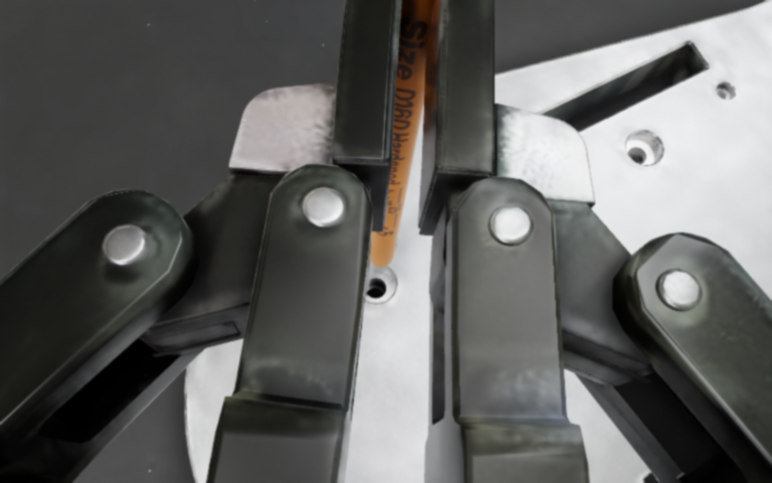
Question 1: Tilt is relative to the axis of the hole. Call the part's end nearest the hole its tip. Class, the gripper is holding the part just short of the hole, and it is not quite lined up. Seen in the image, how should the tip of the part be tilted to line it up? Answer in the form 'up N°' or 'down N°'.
up 5°
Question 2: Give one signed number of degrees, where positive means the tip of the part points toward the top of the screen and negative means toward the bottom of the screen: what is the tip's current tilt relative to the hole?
-5
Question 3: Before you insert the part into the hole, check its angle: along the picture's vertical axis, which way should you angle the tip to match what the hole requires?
Up
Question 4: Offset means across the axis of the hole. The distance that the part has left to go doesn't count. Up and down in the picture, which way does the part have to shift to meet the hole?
Down
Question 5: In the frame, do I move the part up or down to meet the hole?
down
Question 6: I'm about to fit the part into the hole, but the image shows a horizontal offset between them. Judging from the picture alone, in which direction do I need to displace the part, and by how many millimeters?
Left, 0.6 mm.
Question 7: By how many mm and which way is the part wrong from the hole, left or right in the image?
0.6 mm right
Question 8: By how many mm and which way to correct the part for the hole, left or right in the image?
0.6 mm left
